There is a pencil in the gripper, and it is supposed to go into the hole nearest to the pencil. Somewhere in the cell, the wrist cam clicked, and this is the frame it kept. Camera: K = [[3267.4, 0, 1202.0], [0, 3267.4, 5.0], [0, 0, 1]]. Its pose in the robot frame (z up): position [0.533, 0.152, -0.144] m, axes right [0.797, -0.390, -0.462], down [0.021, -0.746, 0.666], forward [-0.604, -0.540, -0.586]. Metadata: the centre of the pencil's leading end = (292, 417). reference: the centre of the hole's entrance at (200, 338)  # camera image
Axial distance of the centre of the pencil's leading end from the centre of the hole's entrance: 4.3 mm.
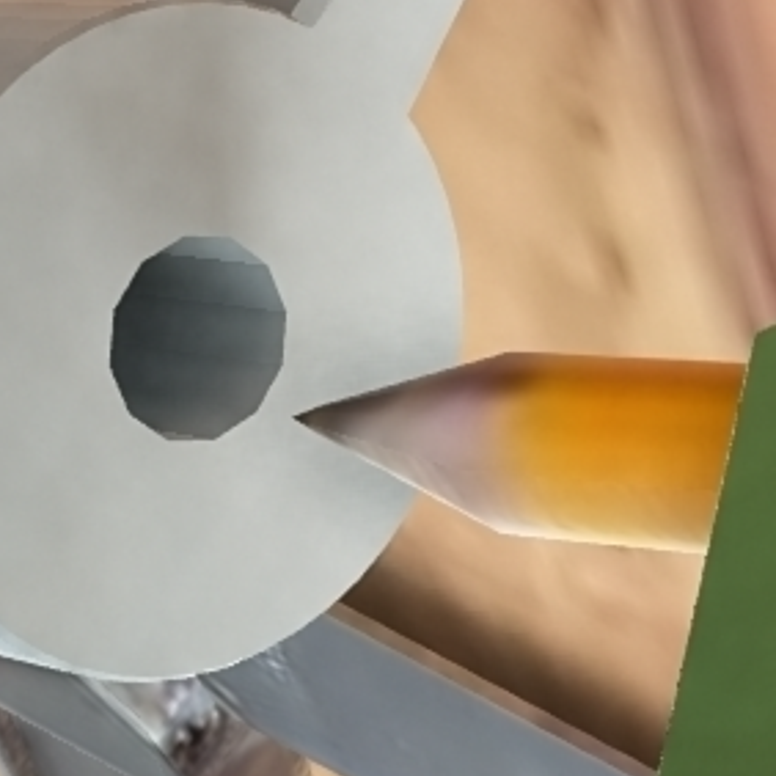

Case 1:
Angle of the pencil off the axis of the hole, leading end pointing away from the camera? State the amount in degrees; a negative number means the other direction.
-1.7
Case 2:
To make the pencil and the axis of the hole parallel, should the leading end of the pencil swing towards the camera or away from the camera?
away
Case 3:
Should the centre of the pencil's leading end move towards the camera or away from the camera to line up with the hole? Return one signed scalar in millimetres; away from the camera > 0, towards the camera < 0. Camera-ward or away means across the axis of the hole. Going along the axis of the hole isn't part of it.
-2.0
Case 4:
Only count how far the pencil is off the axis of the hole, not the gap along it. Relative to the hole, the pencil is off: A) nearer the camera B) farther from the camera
B
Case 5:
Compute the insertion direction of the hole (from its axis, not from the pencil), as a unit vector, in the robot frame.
[-1.00, 0.00, 0.00]
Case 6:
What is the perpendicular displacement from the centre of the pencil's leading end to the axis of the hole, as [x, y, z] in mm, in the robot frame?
[0.0, 3.2, -1.0]
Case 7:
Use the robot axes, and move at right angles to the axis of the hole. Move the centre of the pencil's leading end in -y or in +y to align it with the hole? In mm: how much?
+y, 3.2 mm
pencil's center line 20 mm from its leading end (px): (645, 444)
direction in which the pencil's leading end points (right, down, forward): [-0.82, 0.02, 0.57]
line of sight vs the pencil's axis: 39.8 degrees
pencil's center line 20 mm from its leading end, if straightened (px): (629, 470)
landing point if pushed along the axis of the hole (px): (227, 407)
